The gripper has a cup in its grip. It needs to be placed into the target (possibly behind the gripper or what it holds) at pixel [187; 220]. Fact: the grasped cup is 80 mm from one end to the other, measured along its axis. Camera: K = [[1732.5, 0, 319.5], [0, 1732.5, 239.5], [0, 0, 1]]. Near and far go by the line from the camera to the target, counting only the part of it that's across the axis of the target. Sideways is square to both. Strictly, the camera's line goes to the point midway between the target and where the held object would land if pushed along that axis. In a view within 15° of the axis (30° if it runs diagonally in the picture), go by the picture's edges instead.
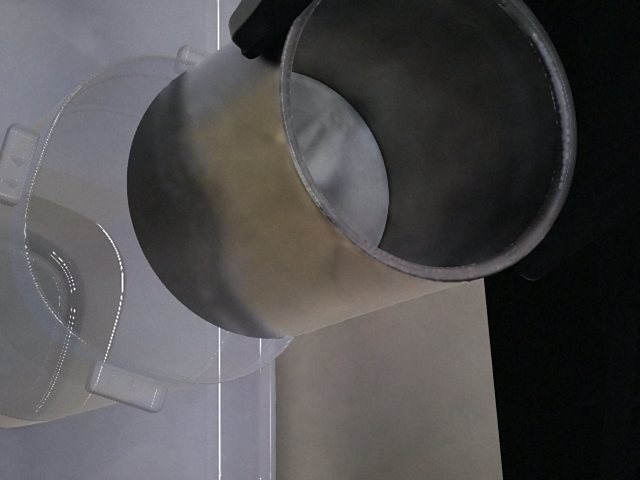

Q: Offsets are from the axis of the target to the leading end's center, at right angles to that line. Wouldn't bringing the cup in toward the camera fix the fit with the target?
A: Yes
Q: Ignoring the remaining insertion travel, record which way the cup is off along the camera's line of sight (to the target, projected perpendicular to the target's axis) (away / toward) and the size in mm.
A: Away, 19.0 mm
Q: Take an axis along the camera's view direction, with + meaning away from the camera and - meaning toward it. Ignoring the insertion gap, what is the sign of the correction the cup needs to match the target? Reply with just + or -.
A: -
